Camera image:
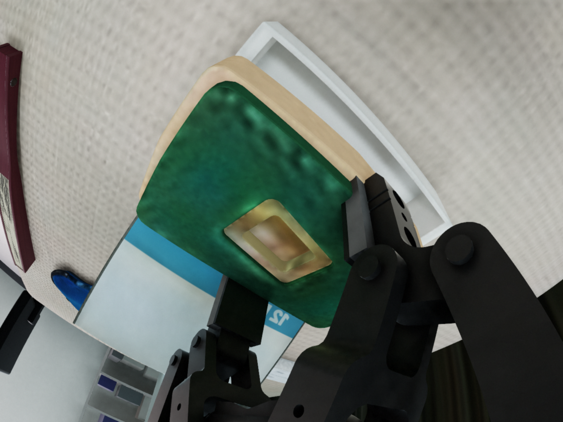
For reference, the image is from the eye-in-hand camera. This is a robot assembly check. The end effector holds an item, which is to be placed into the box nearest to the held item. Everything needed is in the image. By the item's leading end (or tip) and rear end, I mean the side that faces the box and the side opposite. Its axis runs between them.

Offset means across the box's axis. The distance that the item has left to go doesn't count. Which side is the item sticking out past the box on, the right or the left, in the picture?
left

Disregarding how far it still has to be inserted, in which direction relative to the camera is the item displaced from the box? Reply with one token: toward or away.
toward

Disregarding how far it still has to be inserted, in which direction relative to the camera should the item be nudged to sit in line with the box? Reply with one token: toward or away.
away

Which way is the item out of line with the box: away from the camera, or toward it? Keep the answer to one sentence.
It is out of line toward the camera.
